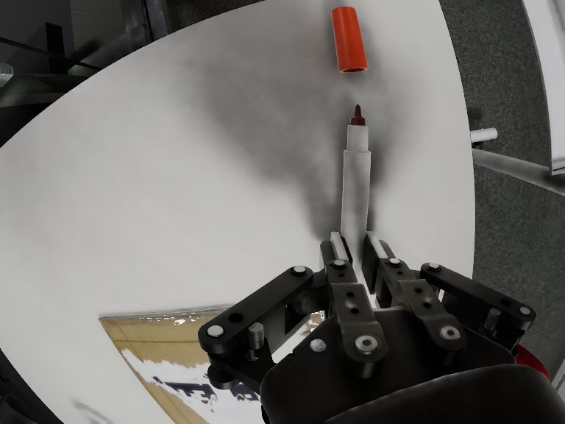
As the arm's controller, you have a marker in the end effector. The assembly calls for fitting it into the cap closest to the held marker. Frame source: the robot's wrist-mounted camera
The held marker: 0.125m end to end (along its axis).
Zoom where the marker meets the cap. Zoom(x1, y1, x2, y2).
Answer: zoom(290, 40, 430, 180)
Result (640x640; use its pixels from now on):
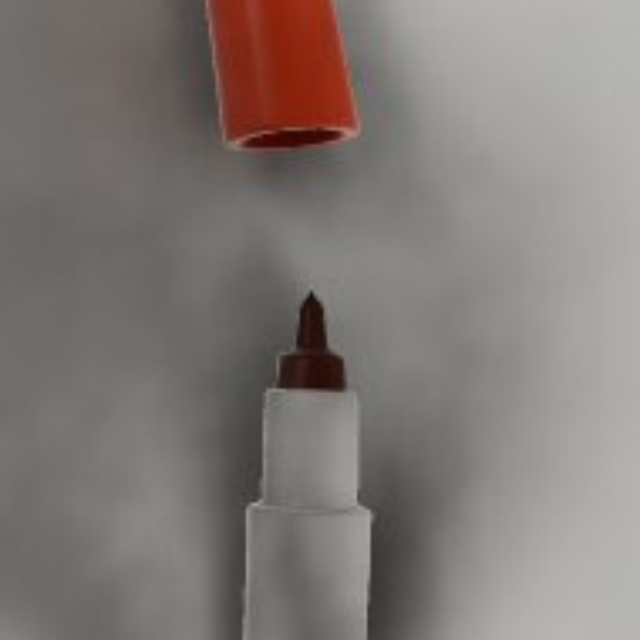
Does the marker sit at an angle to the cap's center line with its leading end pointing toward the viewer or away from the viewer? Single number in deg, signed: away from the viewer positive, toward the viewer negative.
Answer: 2
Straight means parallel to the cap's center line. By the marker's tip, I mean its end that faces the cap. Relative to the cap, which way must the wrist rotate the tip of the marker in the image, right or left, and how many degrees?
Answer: Left, 7 degrees
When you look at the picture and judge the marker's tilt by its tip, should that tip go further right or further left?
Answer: The tip should go further left.
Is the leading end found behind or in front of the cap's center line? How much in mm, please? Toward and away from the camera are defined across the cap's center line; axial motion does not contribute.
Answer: Hard to tell from this view: somewhere between 7.0 mm in front and 4.0 mm behind. I'd look again from closer, or from another side.
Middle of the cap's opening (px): (292, 139)
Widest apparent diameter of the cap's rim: 100 px
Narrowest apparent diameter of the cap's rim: 16 px
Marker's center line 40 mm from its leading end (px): (305, 619)
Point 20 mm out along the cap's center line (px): (314, 300)
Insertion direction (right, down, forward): [-0.14, -0.94, -0.30]
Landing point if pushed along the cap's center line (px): (290, 137)
